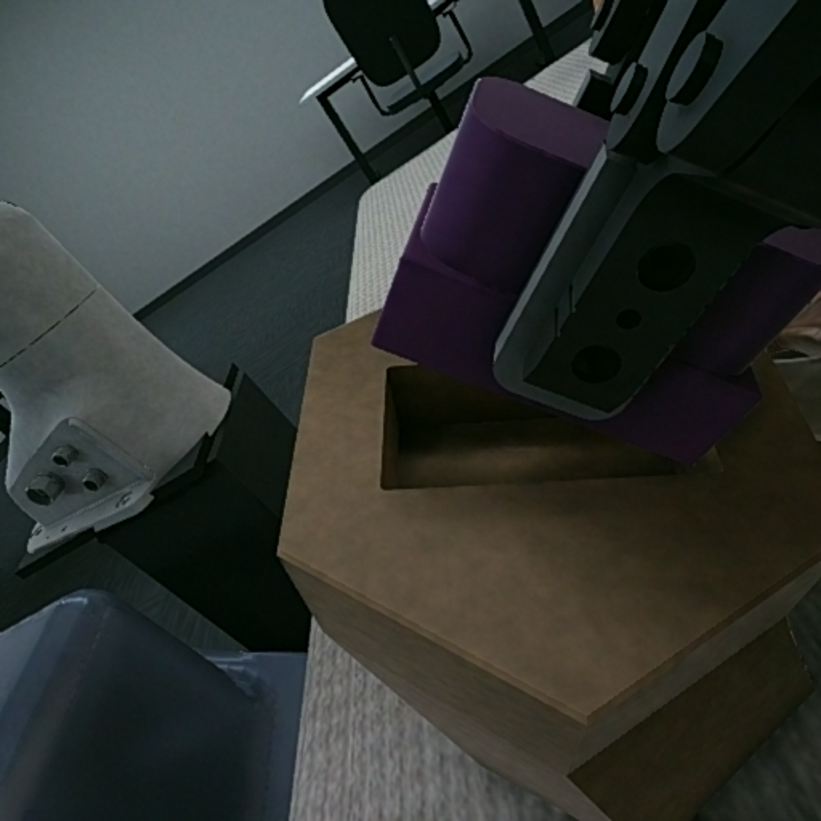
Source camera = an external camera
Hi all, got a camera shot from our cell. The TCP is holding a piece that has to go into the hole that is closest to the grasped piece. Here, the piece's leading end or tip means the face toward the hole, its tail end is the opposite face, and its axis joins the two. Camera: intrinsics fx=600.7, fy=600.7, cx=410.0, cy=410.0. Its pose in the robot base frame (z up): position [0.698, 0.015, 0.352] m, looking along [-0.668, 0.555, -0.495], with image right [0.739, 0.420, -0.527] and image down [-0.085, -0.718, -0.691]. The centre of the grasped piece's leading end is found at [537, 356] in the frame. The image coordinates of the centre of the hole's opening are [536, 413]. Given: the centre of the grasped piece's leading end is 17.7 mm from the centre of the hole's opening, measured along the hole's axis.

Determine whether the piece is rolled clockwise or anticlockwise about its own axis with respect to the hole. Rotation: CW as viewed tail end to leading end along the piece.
Clockwise
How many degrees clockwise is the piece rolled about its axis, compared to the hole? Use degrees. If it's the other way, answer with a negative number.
10.3
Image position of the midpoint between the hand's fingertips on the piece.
[565, 299]
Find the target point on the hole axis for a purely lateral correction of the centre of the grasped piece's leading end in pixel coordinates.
[540, 355]
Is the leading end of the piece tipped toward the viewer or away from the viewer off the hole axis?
Toward
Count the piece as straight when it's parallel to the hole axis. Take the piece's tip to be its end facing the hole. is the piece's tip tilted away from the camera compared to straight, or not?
no
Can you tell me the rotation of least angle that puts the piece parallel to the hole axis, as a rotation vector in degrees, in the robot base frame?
[12, -21, -7]
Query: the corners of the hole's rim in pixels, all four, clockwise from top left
[386, 366], [674, 345], [725, 472], [379, 490]
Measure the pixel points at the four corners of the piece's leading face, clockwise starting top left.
[402, 259], [670, 365], [695, 468], [368, 345]
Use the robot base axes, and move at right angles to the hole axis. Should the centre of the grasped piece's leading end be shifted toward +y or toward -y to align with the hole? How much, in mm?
0.5 mm +y
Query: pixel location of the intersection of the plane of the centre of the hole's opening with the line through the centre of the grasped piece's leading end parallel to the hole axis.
[534, 414]
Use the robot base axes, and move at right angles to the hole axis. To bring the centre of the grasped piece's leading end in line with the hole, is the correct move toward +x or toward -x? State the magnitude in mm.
0.4 mm +x
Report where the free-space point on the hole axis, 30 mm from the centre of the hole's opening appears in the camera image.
[544, 306]
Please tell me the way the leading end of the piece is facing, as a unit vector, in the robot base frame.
[-0.74, -0.24, -0.63]
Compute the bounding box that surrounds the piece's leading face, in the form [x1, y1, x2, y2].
[368, 259, 695, 468]
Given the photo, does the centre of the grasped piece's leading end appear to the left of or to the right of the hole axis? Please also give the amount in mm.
0.5 mm left
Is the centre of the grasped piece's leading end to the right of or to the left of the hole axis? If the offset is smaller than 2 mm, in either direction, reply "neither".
neither
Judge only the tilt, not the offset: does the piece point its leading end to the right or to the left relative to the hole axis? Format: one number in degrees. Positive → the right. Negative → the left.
-23.4
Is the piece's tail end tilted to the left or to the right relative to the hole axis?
Right
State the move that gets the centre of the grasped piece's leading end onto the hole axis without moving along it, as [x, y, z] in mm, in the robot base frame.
[0.4, 0.5, -0.2]
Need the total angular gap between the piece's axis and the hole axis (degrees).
24.9
